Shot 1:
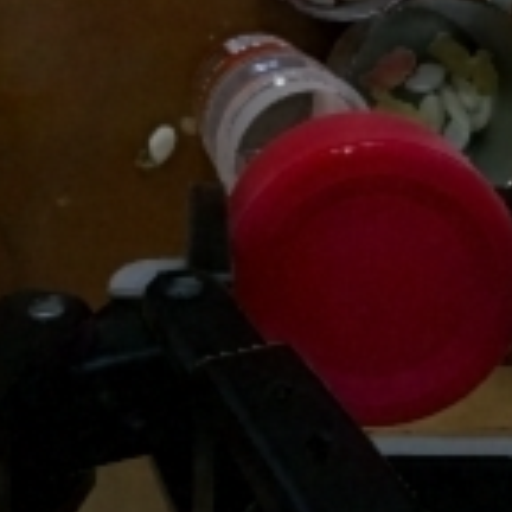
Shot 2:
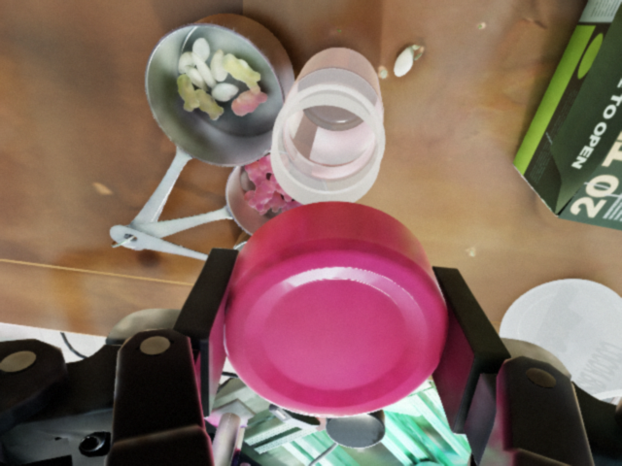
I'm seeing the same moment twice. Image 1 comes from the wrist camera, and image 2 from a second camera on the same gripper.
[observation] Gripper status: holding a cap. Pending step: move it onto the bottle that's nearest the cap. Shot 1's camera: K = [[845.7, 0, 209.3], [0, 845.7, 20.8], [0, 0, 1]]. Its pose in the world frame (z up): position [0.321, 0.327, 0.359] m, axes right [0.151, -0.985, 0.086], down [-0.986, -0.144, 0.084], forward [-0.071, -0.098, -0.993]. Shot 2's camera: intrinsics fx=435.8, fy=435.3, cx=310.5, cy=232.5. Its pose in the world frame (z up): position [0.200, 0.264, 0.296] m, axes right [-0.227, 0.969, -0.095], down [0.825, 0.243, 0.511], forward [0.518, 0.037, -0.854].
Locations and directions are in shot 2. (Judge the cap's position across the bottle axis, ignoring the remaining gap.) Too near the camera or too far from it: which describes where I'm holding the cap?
Too far from it.

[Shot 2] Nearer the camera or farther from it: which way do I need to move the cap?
Nearer the camera.

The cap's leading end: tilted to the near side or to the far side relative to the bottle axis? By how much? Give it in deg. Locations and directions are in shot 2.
3° to the far side

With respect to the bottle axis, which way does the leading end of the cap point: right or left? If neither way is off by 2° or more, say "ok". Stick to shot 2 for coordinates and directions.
left

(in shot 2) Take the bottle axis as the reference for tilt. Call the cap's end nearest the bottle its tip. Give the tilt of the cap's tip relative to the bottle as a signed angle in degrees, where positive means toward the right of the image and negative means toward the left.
-5°
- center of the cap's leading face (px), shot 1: [357, 244]
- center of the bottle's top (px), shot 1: [300, 153]
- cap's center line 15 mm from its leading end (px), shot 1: [372, 278]
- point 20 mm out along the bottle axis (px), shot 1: [313, 170]
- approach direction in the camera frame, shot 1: [-0.09, -0.08, 0.99]
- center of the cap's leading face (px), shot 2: [331, 291]
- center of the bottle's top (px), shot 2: [327, 145]
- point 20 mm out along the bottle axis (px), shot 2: [324, 161]
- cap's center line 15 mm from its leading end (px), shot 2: [334, 328]
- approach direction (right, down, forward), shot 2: [0.10, -0.51, 0.85]
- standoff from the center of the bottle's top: 0.0959 m
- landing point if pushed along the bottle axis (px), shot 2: [343, 159]
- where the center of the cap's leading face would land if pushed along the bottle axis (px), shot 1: [275, 135]
